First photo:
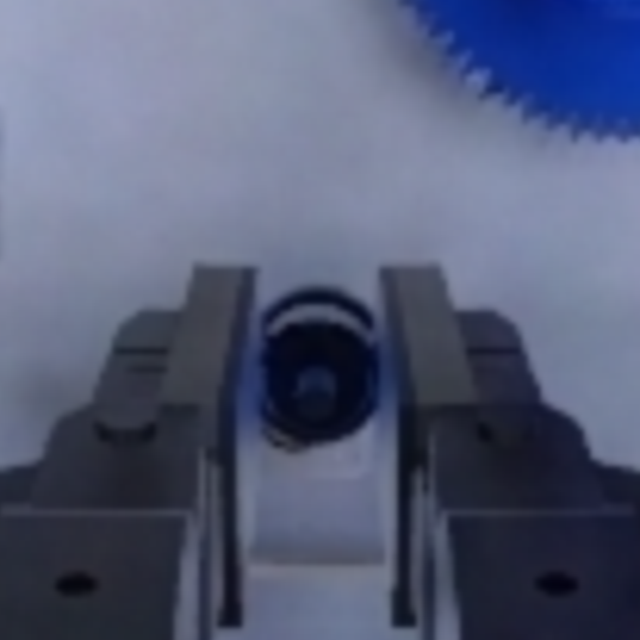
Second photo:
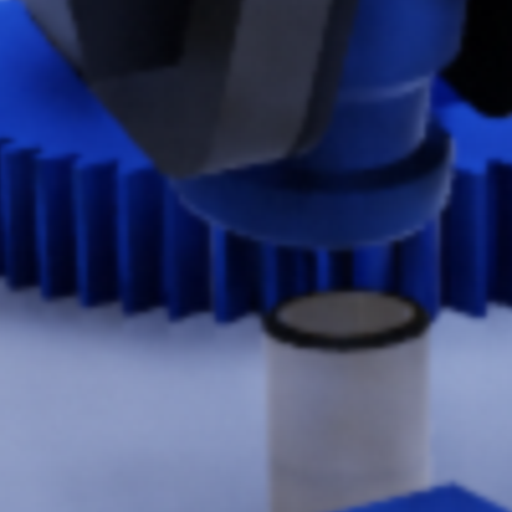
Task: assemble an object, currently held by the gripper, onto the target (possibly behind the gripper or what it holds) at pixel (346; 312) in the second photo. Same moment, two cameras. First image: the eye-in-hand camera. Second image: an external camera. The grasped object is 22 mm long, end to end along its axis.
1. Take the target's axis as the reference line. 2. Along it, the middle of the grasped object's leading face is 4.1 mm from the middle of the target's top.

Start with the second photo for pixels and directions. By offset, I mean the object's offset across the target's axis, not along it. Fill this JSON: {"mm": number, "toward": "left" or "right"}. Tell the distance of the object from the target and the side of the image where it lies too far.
{"mm": 2.0, "toward": "left"}
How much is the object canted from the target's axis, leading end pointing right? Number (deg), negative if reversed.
-7
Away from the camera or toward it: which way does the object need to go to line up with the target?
toward
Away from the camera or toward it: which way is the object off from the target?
away
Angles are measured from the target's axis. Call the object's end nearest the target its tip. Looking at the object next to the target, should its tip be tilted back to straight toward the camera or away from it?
Its tip should be tilted back toward the camera.
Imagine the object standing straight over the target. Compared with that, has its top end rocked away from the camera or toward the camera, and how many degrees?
Toward the camera, 11 degrees.
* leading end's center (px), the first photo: (317, 345)
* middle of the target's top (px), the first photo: (293, 416)
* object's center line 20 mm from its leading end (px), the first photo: (315, 396)
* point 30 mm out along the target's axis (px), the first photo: (281, 439)
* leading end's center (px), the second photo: (304, 186)
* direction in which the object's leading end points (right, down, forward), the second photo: [-0.01, 0.85, 0.53]
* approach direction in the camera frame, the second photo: [0.09, 0.93, 0.34]
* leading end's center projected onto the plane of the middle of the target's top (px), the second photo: (306, 260)
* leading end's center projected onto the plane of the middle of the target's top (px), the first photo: (318, 344)
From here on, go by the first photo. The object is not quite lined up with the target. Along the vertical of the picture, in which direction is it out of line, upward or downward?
Upward
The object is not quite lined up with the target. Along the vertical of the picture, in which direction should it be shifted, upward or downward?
Downward
